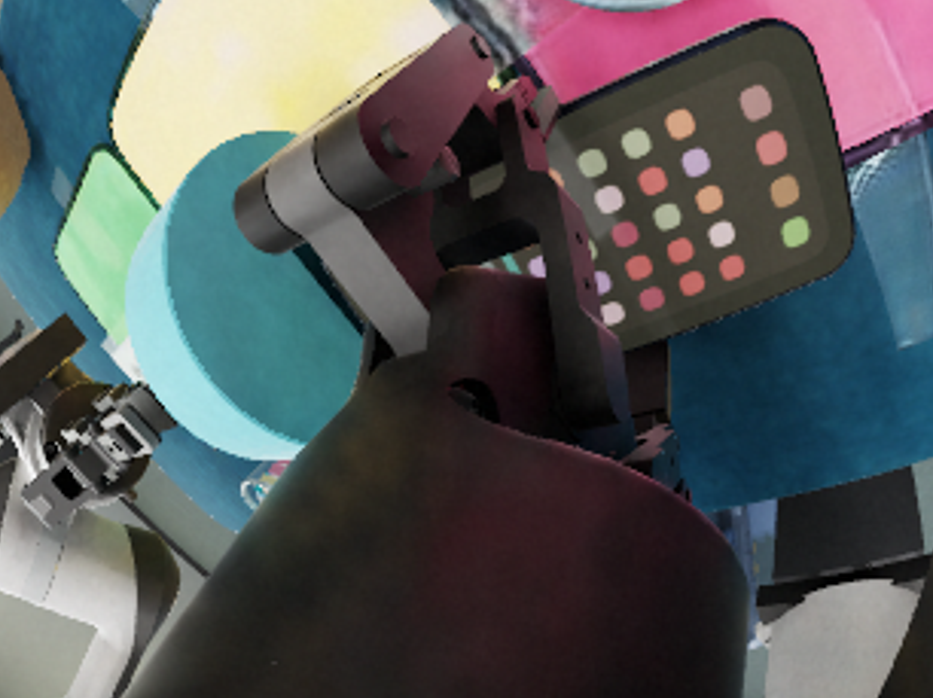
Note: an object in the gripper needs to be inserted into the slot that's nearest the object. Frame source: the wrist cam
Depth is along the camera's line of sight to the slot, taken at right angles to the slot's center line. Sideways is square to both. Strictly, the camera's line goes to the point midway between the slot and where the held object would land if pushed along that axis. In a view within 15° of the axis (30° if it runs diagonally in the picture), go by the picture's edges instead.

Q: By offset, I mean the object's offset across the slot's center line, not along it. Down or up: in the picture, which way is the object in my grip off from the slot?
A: down
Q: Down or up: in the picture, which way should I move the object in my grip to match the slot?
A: up
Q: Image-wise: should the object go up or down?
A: Up
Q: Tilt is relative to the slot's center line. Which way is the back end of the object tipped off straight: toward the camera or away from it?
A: The back end is tipped away from the camera.
